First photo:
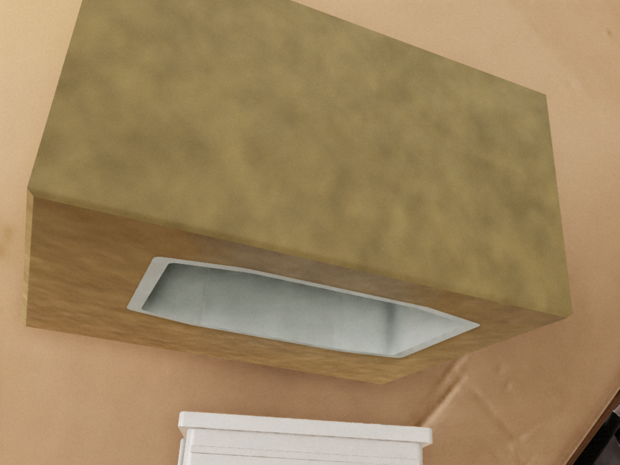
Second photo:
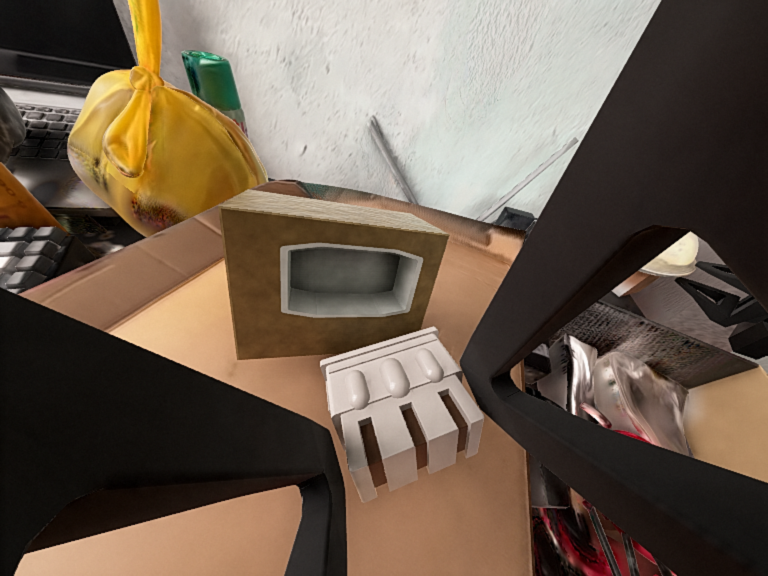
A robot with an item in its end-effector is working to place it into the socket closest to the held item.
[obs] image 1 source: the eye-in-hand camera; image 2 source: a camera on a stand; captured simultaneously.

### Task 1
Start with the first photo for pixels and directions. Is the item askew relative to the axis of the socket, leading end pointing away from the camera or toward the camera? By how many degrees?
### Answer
0°
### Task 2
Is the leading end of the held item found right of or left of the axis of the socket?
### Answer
Right
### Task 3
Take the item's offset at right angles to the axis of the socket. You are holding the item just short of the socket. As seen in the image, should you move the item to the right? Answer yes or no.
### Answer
No
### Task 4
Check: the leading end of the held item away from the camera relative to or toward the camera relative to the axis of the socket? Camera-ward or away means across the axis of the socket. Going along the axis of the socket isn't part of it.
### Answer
Away
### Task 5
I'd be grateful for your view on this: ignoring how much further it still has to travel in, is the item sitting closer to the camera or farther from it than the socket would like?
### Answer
farther
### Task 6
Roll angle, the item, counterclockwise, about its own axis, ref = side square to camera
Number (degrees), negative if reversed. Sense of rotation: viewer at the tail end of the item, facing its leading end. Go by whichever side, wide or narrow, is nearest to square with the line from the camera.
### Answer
-5
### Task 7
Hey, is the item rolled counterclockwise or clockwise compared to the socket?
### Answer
Counterclockwise
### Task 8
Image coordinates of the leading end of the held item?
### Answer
[302, 428]
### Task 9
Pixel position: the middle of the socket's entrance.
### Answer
[300, 316]
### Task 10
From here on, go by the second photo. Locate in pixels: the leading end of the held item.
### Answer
[383, 362]
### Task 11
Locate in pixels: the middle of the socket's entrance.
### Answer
[354, 284]
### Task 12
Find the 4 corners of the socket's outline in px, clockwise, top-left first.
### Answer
[287, 243], [419, 254], [404, 314], [287, 315]
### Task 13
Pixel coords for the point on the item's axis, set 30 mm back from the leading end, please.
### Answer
[415, 443]
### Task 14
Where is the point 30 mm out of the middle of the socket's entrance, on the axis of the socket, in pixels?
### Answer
[376, 340]
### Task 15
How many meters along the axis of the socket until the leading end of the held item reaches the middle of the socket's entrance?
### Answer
0.0116 m
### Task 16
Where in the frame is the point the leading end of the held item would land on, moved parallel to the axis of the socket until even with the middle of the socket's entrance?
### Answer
[375, 341]
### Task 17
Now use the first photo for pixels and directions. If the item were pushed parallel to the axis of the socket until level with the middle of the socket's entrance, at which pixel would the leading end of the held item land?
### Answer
[306, 365]
